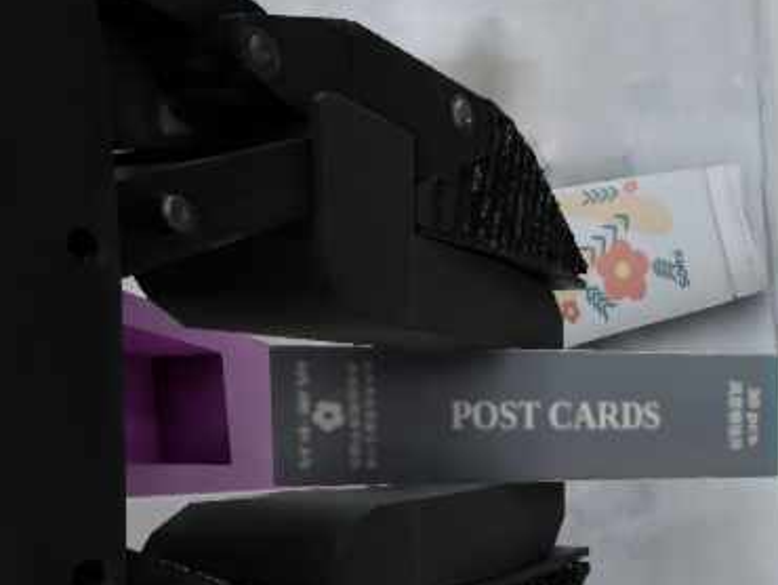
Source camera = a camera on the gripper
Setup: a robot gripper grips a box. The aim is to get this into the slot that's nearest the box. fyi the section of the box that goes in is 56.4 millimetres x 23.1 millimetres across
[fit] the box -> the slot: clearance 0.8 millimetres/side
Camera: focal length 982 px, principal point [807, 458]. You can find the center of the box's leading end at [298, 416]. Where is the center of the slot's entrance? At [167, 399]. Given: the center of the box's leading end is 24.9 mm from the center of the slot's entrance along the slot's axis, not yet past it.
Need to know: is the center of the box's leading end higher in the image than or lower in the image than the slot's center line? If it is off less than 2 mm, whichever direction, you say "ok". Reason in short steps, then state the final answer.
Leading end at [298, 416], slot at [167, 399]
Gap along the axis ≈ 24.9 mm
Pushed straight in, it lands at [151, 427]
Its miss has a component of 26.3 px down in the image
Scale that way ≈ 5.4 px/mm
Offset = 26.3 / 5.4 = 4.9 mm
=> lower
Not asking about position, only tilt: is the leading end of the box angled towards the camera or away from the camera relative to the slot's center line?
towards
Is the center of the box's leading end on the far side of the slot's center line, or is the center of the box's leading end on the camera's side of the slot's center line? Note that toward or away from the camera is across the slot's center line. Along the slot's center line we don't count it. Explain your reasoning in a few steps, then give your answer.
Leading end at [298, 416], slot at [167, 399]
Gap along the axis ≈ 24.9 mm
Pushed straight in, it lands at [151, 427]
Its miss has a component of 19.0 px towards the camera
Scale that way ≈ 2.41 px/mm
Offset = 19.0 / 2.41 = 7.9 mm
=> camera's side
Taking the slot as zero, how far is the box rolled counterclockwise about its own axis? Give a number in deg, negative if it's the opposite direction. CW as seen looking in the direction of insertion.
3
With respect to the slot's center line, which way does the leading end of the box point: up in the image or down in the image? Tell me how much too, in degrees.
up, 5°
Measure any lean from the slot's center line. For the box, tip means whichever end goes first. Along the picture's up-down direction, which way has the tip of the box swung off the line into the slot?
Upward
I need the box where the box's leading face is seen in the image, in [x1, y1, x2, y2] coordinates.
[267, 343, 320, 487]
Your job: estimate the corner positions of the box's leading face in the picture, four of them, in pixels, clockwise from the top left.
[267, 343], [318, 363], [320, 470], [271, 487]
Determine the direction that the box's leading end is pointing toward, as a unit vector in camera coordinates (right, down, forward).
[-0.95, 0.02, -0.33]
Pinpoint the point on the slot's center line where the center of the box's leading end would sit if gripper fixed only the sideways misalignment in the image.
[307, 390]
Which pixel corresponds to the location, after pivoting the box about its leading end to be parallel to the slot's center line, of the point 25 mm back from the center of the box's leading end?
[438, 406]
